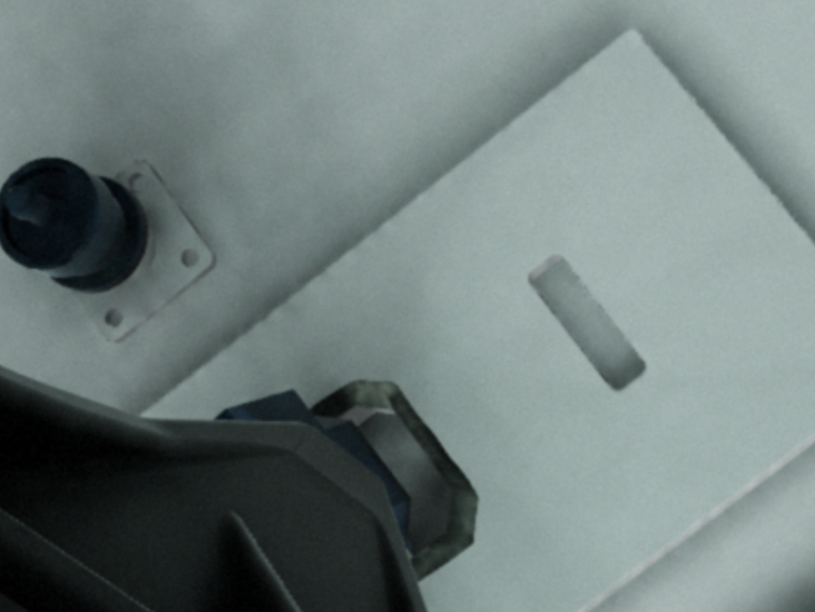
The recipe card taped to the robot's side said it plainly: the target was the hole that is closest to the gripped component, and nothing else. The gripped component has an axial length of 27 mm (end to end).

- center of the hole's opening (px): (388, 475)
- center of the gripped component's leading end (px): (353, 482)
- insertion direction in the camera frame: [0.26, 0.16, 0.95]
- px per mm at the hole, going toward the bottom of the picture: 8.7
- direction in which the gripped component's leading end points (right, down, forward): [0.40, -0.07, 0.91]
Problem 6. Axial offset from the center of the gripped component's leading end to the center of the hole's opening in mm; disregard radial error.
Hard to tell when looking along the axis: about 0 to 11 mm. A side view would settle it.
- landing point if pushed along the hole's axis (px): (363, 484)
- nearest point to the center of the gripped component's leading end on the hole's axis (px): (379, 473)
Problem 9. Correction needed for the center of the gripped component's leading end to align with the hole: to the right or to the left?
right
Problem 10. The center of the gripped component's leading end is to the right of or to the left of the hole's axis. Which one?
left
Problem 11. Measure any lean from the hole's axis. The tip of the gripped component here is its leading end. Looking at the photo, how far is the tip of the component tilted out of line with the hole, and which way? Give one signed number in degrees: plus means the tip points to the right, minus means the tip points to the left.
9°
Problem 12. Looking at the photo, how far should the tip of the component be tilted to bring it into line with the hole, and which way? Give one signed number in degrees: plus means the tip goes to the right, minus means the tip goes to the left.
-9°
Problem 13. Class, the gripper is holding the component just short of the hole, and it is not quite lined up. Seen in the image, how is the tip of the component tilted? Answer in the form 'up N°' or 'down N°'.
up 13°
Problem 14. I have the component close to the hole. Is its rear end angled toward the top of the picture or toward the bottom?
Bottom
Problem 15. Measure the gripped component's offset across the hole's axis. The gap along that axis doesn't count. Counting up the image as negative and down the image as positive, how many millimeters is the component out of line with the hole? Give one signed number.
+1.0 mm
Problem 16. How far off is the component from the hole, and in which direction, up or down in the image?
1.0 mm down
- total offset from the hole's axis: 3.2 mm
